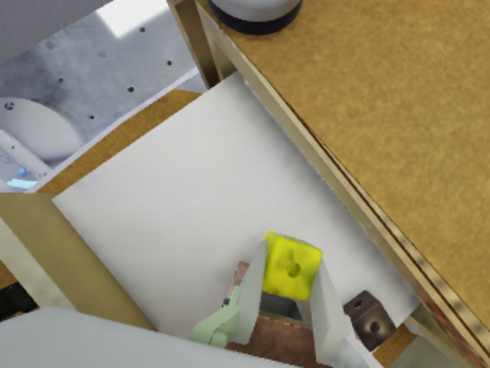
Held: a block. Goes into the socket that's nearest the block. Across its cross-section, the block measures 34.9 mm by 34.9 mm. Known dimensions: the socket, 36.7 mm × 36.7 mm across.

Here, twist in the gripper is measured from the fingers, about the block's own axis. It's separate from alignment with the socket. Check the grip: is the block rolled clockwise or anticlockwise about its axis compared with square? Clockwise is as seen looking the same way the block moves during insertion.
Anticlockwise

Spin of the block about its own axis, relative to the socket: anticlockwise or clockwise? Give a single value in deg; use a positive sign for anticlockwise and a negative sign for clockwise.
12

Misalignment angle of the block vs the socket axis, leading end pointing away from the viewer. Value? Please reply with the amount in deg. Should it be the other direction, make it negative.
-1

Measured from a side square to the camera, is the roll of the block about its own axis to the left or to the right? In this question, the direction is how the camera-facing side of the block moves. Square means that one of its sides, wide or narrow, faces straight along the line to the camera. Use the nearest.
Right

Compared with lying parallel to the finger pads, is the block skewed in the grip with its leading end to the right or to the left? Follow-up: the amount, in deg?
2 degrees left

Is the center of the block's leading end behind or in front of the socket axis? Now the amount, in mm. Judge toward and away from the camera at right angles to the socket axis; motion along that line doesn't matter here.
Can't tell exactly from this view: probably between 2.0 mm in front and 11.0 mm behind. A closer look or another angle would help.

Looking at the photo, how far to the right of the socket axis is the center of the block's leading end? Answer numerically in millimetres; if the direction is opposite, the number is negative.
-0.3

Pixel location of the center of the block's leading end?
(277, 288)

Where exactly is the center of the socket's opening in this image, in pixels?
(273, 303)

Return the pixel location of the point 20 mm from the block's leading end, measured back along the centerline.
(287, 259)

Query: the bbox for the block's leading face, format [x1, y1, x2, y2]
[250, 274, 308, 303]

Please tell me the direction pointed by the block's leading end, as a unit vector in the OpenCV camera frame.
[-0.32, 0.93, -0.18]

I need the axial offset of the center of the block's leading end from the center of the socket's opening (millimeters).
9.7

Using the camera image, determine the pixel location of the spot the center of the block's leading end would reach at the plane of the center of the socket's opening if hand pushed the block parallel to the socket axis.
(273, 302)
